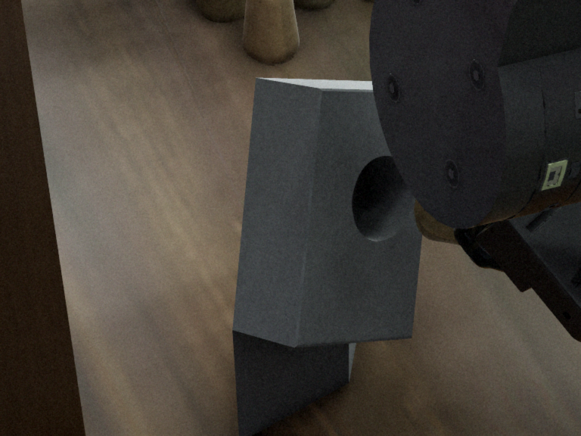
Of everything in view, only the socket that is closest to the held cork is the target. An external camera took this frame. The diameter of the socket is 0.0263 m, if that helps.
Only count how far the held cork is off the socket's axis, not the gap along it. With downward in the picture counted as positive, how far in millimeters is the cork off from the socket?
-1.4 mm
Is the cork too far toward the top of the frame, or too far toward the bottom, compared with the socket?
Too far toward the top
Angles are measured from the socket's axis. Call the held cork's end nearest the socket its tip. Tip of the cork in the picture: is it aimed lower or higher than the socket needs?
higher
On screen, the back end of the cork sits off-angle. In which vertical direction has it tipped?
Down
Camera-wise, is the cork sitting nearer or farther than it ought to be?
farther
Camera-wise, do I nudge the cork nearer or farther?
nearer
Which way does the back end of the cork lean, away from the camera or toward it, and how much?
Toward the camera, 6 degrees.
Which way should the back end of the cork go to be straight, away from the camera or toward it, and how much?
Away from the camera, 6 degrees.
